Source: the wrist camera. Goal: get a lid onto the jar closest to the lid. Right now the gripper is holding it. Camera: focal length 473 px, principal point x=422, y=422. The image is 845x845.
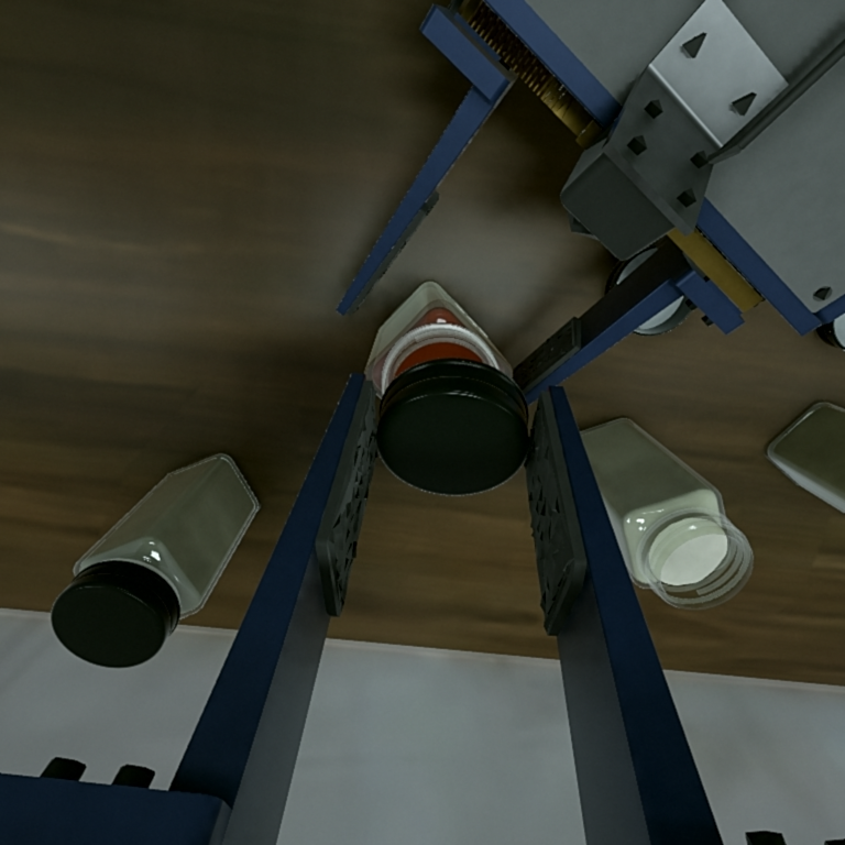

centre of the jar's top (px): x=442, y=393
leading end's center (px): x=453, y=417
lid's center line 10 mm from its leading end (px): x=451, y=442
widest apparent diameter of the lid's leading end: 149 px
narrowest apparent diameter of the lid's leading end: 109 px
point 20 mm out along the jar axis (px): x=447, y=415
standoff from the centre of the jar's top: 14 mm
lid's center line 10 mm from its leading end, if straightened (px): x=456, y=430
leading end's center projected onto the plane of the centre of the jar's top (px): x=449, y=401

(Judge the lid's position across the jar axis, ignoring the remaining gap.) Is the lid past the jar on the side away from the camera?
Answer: Yes

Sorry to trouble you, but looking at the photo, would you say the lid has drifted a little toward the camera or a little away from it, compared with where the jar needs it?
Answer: away

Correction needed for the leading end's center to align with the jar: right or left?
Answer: left

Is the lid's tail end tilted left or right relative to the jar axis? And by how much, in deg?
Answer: 11.1 degrees left

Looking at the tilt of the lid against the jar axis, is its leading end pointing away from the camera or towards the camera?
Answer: towards
